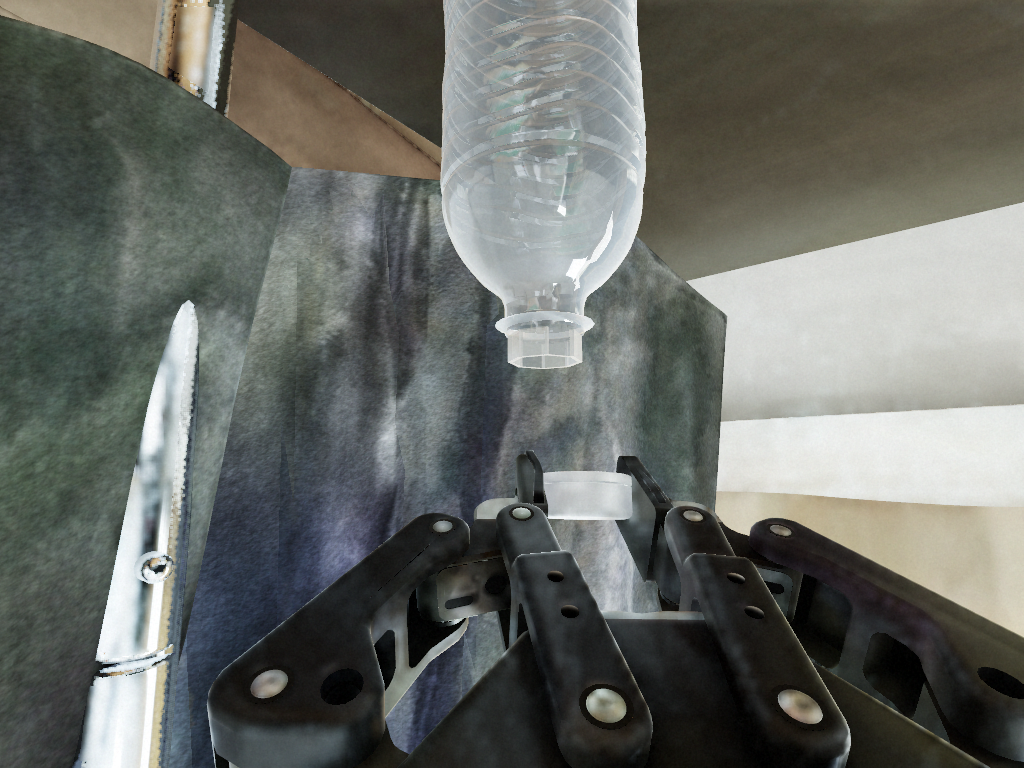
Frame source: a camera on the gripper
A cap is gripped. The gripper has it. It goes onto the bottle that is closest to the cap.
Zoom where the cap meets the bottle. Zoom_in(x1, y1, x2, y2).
zoom_in(450, 240, 720, 510)
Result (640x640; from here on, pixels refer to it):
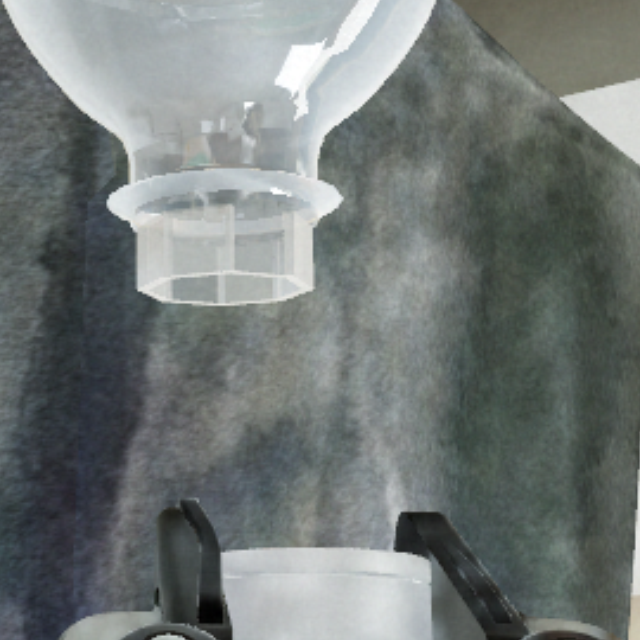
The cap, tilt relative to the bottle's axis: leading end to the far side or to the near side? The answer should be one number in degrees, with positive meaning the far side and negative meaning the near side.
7
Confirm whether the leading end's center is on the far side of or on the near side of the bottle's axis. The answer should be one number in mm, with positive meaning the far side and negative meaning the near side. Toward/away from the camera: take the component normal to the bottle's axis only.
-0.4
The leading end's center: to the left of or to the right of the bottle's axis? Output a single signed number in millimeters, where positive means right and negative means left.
10.7
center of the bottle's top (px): [226, 289]
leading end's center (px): [314, 560]
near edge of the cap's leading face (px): [318, 547]
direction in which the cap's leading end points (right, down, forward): [0.02, -0.96, 0.28]
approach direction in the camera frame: [0.00, -0.99, 0.16]
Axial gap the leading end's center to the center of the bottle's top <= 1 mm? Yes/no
no
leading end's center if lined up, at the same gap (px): [230, 560]
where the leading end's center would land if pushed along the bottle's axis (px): [307, 287]
